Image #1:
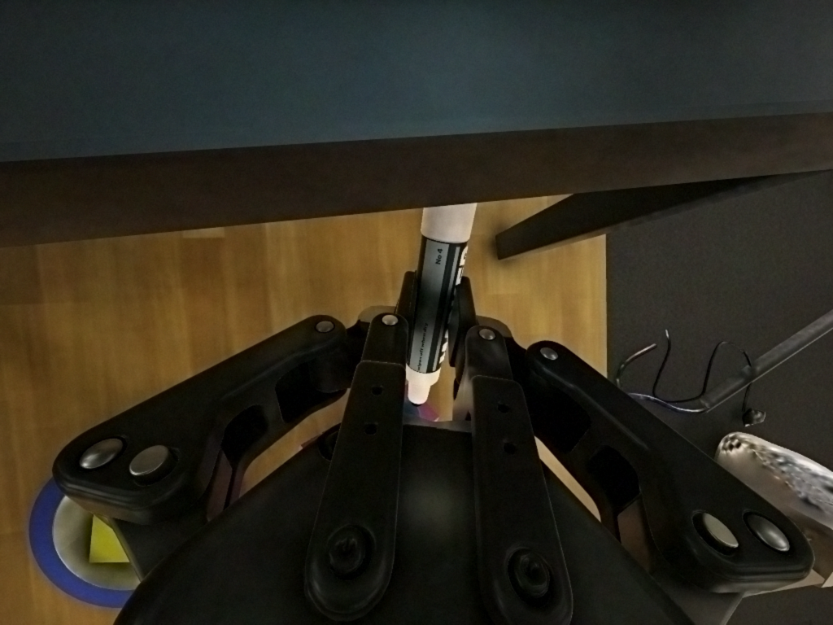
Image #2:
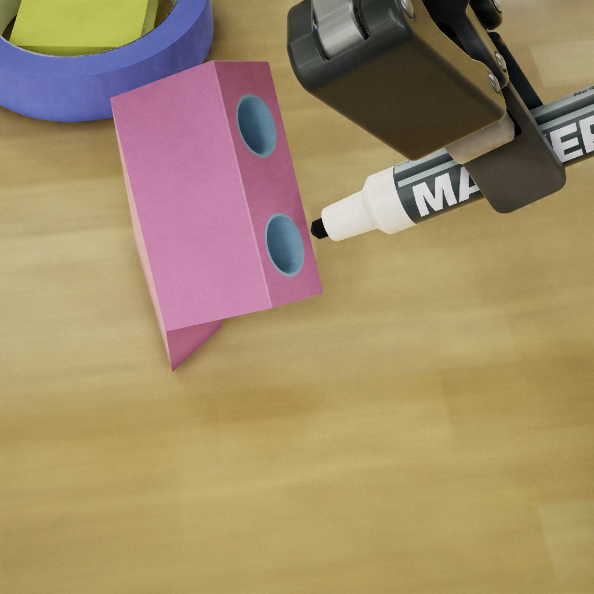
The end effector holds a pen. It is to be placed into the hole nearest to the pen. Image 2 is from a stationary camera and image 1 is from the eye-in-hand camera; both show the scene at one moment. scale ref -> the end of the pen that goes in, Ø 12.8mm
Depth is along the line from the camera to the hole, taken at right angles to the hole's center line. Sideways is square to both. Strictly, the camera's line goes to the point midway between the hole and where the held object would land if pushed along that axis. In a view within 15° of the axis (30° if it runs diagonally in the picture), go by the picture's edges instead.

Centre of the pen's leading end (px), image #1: (416, 404)
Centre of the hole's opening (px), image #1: (405, 412)
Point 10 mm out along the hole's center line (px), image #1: (411, 401)
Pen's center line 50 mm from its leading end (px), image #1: (429, 329)
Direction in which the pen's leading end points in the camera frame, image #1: [-0.12, 0.86, 0.50]
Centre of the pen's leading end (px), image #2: (312, 231)
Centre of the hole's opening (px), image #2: (284, 244)
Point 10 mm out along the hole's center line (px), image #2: (311, 237)
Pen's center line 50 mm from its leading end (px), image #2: (467, 171)
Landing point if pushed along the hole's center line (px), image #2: (276, 241)
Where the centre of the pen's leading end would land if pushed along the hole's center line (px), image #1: (407, 418)
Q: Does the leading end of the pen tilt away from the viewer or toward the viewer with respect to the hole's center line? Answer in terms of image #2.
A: Toward
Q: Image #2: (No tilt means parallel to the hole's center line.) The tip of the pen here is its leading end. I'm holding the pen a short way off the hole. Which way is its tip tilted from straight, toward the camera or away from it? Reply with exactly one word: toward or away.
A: toward
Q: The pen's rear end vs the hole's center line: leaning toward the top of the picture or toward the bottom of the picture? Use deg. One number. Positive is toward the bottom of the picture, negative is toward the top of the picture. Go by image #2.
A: -7
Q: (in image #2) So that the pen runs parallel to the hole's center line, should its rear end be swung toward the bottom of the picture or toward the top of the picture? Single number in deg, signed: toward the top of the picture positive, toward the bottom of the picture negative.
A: -7
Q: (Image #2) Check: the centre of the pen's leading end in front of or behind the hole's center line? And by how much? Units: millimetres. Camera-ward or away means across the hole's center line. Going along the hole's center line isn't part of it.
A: In front, 4.0 mm
